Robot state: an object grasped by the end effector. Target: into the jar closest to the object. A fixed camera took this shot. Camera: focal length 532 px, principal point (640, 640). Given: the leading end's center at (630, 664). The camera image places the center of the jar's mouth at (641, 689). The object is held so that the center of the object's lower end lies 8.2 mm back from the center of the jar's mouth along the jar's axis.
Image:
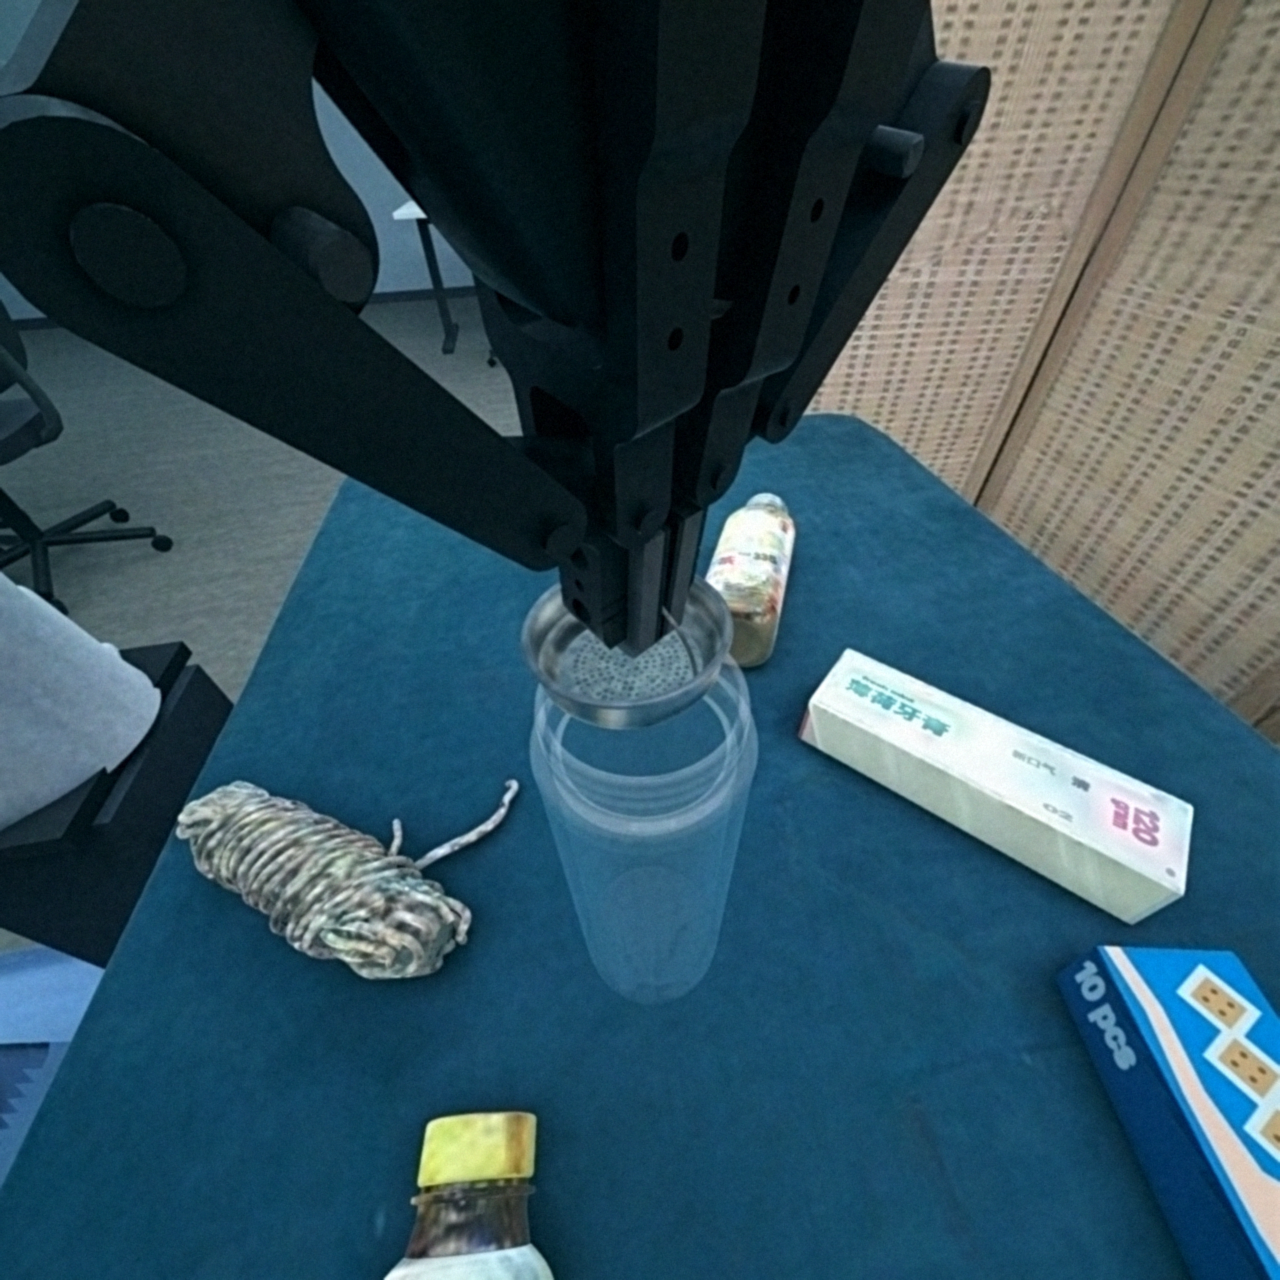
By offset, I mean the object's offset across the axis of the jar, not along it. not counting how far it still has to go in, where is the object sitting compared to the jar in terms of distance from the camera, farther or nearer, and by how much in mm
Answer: farther, 2 mm
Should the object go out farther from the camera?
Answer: No
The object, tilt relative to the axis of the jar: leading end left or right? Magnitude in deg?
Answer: 2.1° right
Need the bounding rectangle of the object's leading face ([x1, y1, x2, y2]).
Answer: [549, 610, 712, 731]
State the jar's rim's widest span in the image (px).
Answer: 197
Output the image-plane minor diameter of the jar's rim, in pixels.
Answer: 148
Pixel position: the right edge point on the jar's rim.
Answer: (739, 684)
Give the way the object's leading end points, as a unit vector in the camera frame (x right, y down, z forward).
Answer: [0.07, 0.71, 0.70]
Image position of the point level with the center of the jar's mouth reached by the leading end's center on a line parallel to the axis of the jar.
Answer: (632, 685)
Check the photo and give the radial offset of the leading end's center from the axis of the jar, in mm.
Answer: 3
